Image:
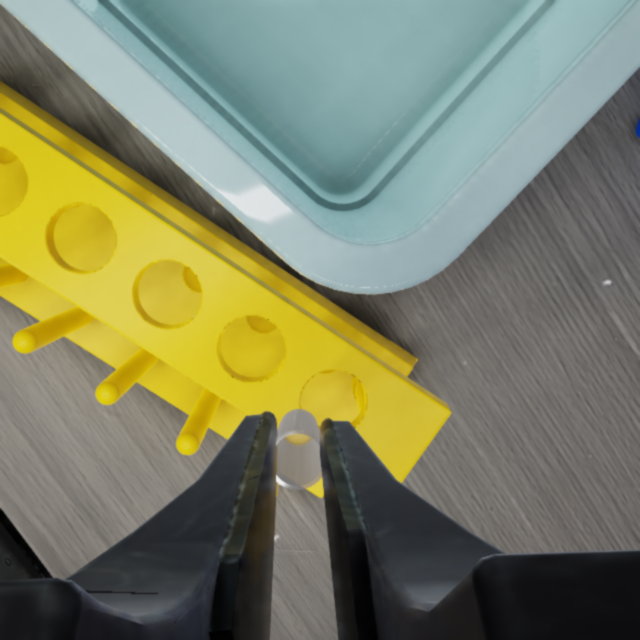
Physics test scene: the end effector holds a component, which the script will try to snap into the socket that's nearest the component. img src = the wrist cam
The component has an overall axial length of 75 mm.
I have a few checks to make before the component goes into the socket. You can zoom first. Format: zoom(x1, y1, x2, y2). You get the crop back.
zoom(170, 310, 390, 530)
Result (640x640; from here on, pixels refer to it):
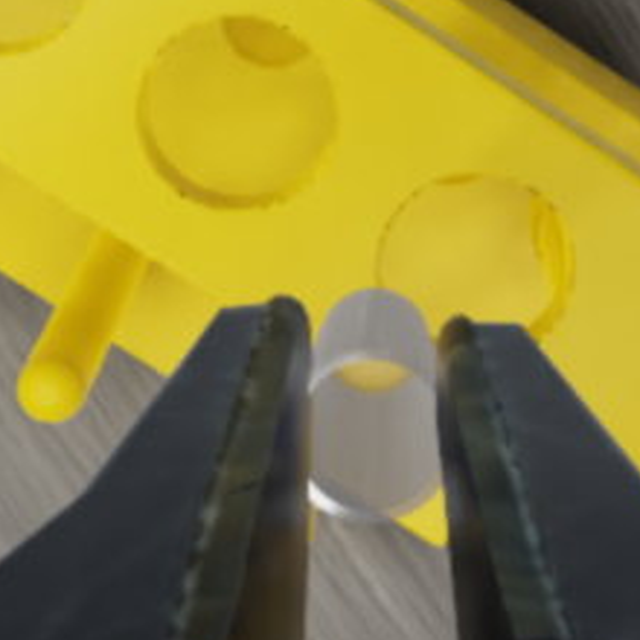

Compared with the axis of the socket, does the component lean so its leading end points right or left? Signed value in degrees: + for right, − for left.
-0.9

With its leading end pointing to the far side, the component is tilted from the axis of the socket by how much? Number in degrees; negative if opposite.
11.7

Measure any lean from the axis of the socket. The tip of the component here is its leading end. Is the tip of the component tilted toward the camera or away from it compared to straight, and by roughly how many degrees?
Away from the camera, 11.7°

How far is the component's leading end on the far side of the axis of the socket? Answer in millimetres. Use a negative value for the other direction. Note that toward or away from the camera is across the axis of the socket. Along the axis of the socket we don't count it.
2.5

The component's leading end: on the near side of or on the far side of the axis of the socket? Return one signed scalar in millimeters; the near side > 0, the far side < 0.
-2.5
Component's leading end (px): x=374, y=339
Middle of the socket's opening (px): x=475, y=269
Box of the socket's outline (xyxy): [379, 174, 572, 362]
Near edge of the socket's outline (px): x=468, y=174
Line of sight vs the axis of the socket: 15.1°
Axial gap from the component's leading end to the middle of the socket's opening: 15.6 mm
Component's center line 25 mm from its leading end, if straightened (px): x=373, y=417
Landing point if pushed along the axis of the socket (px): x=374, y=298
